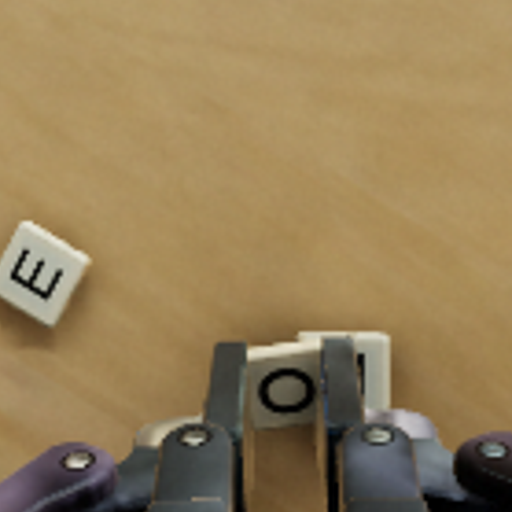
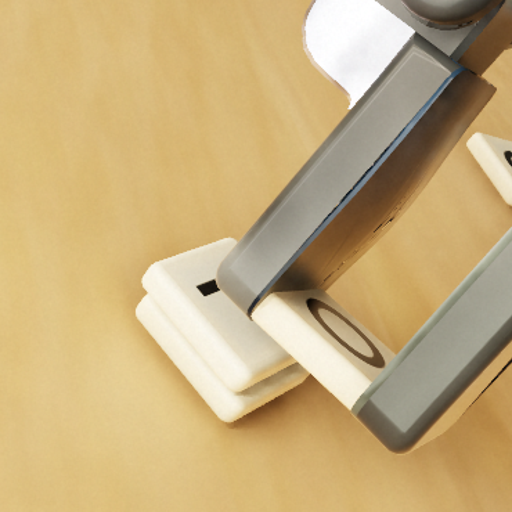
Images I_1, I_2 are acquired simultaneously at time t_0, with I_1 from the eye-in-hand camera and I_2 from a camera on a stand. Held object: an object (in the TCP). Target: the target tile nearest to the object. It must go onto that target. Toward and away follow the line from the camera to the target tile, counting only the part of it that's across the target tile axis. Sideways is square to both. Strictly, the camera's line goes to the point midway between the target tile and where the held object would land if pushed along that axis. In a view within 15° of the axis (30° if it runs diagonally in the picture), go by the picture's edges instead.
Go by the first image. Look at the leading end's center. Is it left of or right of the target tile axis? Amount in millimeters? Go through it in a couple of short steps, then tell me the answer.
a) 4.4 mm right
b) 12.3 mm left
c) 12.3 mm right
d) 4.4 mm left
Leading end at (286, 381), target tile at (345, 378)
Gap along the axis ≈ 3.8 mm
Pushed straight on, it lands at (288, 377)
Its miss has a component of 57.3 px left
Scale that way ≈ 4.64 px/mm
Offset = 57.3 / 4.64 = 12.3 mm
Answer: b
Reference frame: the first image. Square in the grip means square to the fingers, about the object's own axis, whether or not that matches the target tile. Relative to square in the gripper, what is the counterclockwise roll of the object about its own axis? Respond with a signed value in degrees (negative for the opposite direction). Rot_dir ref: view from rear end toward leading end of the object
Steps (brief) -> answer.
Across its leading end, its midline runs from (243, 387) to (330, 375)
Square in the fingers, that would run from (242, 382) to (330, 380)
So it's rolled about 8° counterclockwise
Answer: 8
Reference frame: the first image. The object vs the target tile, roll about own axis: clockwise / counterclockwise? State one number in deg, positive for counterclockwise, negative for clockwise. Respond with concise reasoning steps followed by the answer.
Across its leading end, its midline runs from (243, 387) to (330, 375)
Matched to the target tile, that would run from (242, 383) to (330, 380)
So it's rolled about 7° counterclockwise
Answer: 7
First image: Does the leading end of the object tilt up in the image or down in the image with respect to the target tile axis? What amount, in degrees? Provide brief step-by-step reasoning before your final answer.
Leading end at (286, 381)
10 mm back along its center line: (286, 405)
If it were straight, that would be at (282, 392)
The difference has a component of 13.6 px down in the image
At about 4.81 px/mm, that's 13.6 / 4.81 = 2.8 mm
Its rear end leans asin(2.8 / 10) = 16° that way, so its leading end points up in the image
Answer: 16 degrees up
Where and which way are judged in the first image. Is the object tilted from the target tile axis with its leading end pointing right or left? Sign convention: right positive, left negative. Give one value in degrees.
-5
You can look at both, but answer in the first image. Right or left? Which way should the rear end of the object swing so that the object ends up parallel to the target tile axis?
Left
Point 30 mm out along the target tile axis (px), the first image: (342, 414)
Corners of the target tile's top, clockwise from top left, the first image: (300, 335), (389, 335), (388, 421), (302, 421)
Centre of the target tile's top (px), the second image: (241, 299)
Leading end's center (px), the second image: (324, 357)
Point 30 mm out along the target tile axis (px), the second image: (381, 131)
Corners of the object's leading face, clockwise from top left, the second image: (242, 313), (285, 294), (399, 397), (369, 432)
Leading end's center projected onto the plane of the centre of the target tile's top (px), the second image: (306, 376)
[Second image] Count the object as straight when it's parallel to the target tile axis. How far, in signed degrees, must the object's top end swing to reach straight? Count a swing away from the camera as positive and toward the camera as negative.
-17°
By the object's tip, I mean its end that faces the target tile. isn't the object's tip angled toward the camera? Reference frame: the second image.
yes
